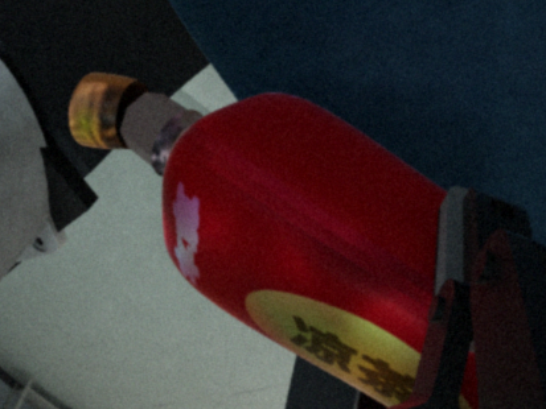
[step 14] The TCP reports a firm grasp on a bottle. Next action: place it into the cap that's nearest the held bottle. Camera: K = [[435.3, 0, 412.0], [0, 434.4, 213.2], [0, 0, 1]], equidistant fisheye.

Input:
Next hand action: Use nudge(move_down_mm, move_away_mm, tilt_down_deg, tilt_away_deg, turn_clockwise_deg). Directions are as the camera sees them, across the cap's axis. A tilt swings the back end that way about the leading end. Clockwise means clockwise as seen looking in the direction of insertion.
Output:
nudge(-1.4, 0.7, -18, 17, 0)
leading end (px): (145, 120)
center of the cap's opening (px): (133, 115)
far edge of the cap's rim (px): (149, 117)
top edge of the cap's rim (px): (140, 82)
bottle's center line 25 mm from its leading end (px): (183, 148)
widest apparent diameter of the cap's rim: 66 px
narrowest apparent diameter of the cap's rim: 32 px
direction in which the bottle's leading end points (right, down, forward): [-0.85, -0.51, 0.13]
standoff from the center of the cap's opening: 0.63 cm
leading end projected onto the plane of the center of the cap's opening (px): (132, 118)
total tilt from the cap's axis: 25°
